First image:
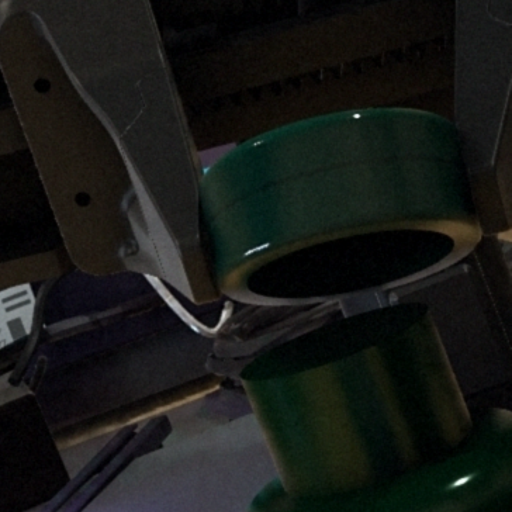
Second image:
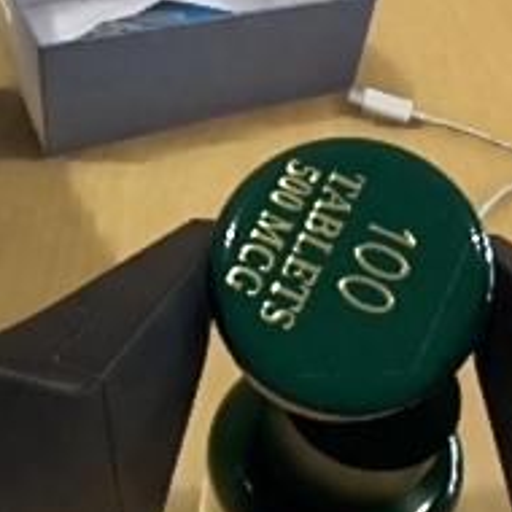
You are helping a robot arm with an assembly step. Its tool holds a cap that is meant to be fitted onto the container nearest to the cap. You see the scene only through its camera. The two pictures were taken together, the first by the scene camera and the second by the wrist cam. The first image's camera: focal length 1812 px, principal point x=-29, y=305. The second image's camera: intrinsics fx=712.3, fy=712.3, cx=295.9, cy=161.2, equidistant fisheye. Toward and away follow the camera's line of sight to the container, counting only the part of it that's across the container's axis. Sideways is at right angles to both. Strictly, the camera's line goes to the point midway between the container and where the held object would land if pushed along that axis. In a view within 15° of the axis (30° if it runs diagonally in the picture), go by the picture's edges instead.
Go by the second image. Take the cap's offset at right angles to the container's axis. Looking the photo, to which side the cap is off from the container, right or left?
Left
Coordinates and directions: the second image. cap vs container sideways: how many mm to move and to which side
10.0 mm, right
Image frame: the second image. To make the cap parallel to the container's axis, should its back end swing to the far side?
yes
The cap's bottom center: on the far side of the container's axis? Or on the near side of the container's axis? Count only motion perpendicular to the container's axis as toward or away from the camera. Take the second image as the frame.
far side
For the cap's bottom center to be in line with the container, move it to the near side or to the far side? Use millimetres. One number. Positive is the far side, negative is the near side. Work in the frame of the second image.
-5.8
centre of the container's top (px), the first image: x=332, y=341
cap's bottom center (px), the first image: x=349, y=265
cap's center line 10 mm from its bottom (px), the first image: x=336, y=203
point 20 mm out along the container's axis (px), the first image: x=286, y=223
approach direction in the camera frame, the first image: [0.38, 0.92, 0.10]
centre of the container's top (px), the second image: x=372, y=386
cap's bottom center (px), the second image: x=342, y=296
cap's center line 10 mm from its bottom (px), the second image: x=348, y=280
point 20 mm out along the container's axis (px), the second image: x=406, y=315
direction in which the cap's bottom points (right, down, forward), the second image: [-0.02, 0.41, 0.91]
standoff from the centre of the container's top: 11.7 mm
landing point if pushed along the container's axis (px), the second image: x=327, y=337
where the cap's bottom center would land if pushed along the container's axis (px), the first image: x=377, y=337
